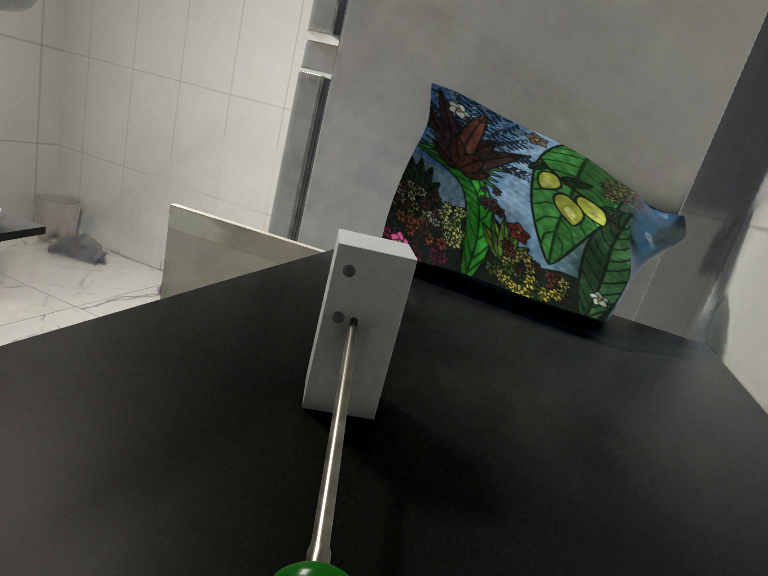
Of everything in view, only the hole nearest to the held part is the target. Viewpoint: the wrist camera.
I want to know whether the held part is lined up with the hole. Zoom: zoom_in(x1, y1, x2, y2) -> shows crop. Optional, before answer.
zoom_in(310, 270, 410, 370)
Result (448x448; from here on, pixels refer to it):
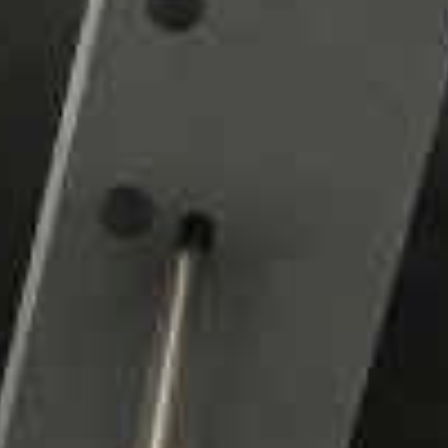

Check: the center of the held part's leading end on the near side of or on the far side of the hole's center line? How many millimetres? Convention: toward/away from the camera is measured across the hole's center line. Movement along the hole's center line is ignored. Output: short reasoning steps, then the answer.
Leading end at [198, 214], hole at [126, 211]
Gap along the axis ≈ 2.2 mm
Pushed straight in, it lands at [197, 207]
Its miss has a component of 1.5 px to the near side
Scale that way ≈ 7.71 px/mm
Offset = 1.5 / 7.71 = 0.2 mm
Answer: 0.2 mm to the near side

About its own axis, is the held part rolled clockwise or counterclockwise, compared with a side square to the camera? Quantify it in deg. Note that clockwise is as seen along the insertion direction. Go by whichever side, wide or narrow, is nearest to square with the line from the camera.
3 degrees clockwise

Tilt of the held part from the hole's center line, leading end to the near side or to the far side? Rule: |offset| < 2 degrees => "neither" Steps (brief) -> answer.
If it were straight, the held part would be seen about 22° from end-on
It's seen about 28° from end-on
Its rear end leans 28 - 22 = 6° to the far side, so its leading end points to the near side
Answer: near side

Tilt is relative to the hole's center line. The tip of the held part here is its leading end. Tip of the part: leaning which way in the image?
Right

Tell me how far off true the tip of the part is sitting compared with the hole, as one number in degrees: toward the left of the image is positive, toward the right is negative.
-6°
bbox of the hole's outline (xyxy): [98, 185, 155, 238]
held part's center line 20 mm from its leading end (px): [185, 297]
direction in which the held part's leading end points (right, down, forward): [0.02, -0.41, 0.91]
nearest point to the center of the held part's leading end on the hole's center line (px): [126, 218]
